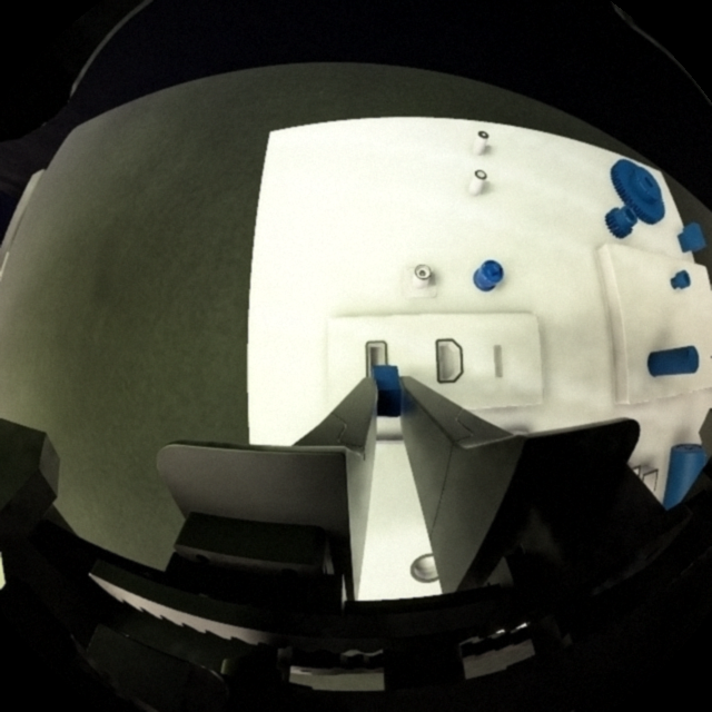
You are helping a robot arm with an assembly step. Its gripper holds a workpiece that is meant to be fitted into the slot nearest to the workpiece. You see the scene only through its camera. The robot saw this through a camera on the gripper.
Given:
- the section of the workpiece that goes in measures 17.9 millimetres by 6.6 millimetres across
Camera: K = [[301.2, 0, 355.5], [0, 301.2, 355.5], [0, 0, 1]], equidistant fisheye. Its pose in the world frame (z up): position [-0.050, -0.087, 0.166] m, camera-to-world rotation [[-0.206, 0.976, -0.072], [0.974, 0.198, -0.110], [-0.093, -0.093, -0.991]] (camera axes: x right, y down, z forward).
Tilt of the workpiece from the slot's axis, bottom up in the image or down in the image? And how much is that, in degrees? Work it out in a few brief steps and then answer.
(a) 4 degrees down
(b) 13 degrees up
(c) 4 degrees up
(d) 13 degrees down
Bottom at [382, 385]
20 mm back along its center line: [386, 398]
If it were straight, that would be at [382, 386]
The difference has a component of 12.6 px down in the image
At about 2.77 px/mm, that's 12.6 / 2.77 = 4.5 mm
Its top leans asin(4.5 / 20) = 13° that way, so its bottom points up in the image
Answer: b
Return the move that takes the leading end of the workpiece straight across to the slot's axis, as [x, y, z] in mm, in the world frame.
[-10.1, -5.3, 0.0]
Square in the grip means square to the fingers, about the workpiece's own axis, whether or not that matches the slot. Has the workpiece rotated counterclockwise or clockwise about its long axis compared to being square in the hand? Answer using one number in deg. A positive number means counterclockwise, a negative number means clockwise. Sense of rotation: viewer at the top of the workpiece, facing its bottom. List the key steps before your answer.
Across its bottom, its midline runs from [375, 385] to [390, 385]
Square in the fingers, that would run from [375, 385] to [390, 385]
So it's rolled about 0°
Answer: 0
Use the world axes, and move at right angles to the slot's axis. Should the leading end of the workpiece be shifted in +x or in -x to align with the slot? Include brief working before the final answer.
Move right ≈ -3.1 mm, along [-0.21, 0.98, 0.00]
Move down in the image ≈ -11.0 mm, along [0.98, 0.21, 0.00]
x: -3.1 × -0.21 + -11.0 × 0.98 = -10.1 mm
Answer: -x
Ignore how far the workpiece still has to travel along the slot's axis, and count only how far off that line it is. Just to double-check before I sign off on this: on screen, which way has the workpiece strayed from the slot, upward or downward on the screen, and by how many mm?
Downward, 11.0 mm
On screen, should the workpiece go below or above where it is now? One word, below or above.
above
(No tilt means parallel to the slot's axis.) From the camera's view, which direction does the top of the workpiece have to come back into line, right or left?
Left
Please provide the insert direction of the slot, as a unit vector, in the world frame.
[0.00, 0.00, -1.00]
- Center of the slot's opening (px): [376, 363]
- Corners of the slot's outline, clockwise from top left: [368, 344], [383, 344], [384, 382], [369, 383]
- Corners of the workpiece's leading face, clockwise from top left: [375, 365], [390, 364], [390, 405], [375, 405]
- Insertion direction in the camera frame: [0.09, 0.09, 0.99]
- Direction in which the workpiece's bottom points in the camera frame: [0.02, -0.14, 0.99]
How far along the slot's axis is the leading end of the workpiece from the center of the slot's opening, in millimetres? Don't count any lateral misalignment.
Unclear from nearly end-on: about 9 to 25 mm. A side view would help.
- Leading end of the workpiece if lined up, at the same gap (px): [375, 360]
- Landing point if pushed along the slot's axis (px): [383, 385]
